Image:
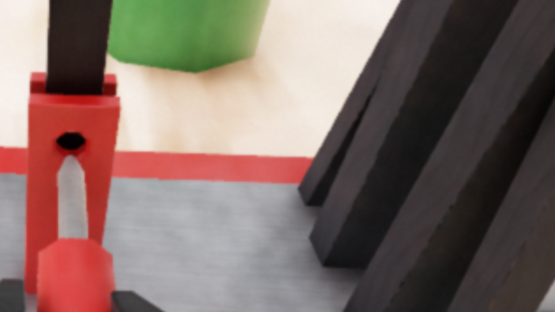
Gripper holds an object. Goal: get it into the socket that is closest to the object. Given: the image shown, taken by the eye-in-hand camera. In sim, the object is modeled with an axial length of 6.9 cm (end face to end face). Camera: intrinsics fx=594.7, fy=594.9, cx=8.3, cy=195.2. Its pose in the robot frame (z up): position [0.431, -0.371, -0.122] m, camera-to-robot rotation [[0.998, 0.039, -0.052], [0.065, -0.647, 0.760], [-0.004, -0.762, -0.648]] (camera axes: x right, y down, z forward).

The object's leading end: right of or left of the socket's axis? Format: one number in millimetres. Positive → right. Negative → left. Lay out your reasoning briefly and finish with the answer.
Leading end at (70, 158), socket at (71, 146)
Gap along the axis ≈ 8.5 mm
Pushed straight in, it lands at (69, 138)
Its miss has a component of 1.2 px left
Scale that way ≈ 4.05 px/mm
Offset = 1.2 / 4.05 = 0.3 mm
Answer: -0.3
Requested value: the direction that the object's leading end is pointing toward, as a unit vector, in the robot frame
[-0.01, 1.00, 0.01]
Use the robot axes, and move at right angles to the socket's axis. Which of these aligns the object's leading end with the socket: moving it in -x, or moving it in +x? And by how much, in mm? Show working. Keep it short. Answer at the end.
Move right ≈ 0.3 mm, along [1.00, 0.00, 0.08]
Move away from the camera ≈ 2.6 mm, along [0.08, 0.00, -1.00]
x: 0.3 × 1.0 + 2.6 × 0.08 = 0.5 mm
Answer: 0.5 mm +x
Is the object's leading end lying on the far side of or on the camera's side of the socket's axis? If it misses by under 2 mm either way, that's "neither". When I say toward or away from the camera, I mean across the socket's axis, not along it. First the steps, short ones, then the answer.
Leading end at (70, 158), socket at (71, 146)
Gap along the axis ≈ 8.5 mm
Pushed straight in, it lands at (69, 138)
Its miss has a component of 8.6 px towards the camera
Scale that way ≈ 3.3 px/mm
Offset = 8.6 / 3.3 = 2.6 mm
Answer: camera's side
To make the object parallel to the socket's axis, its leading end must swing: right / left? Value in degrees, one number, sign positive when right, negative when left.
+1
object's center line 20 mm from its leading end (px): (72, 216)
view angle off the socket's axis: 36°
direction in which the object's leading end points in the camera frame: [0.05, -0.66, 0.75]
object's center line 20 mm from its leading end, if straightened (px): (71, 215)
